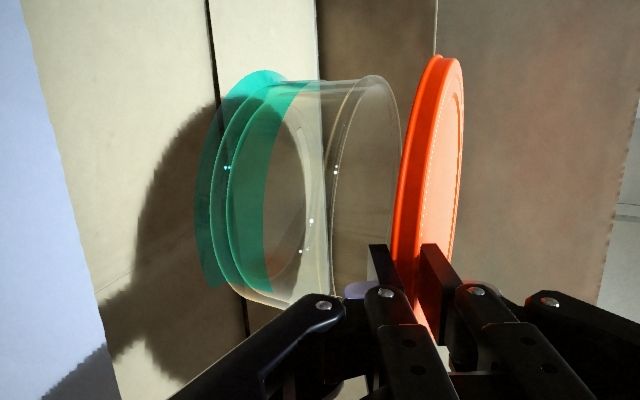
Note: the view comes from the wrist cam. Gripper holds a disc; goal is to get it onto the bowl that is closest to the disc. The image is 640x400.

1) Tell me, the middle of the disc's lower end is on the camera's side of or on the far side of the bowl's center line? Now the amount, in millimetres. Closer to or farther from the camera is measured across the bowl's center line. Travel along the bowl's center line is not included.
Can't tell exactly from this view: probably between 22.0 mm to the camera's side and 12.0 mm to the camera's side. A closer look or another angle would help.
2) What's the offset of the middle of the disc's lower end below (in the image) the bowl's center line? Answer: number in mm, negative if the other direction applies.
2.1
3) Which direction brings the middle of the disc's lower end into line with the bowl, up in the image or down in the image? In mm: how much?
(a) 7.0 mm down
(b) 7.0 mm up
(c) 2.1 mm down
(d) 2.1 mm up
d
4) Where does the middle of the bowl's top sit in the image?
(374, 204)
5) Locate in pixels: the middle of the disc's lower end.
(425, 214)
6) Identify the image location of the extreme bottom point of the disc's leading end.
(408, 365)
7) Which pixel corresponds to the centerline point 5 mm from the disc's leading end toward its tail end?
(435, 215)
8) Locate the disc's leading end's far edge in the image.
(442, 215)
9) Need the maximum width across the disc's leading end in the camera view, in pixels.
320
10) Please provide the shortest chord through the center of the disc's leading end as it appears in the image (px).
49
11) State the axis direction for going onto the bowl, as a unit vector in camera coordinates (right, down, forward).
[-0.92, -0.10, 0.37]
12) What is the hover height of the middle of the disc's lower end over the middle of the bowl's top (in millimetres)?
33.1
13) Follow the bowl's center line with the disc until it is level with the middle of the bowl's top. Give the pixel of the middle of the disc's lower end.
(365, 207)
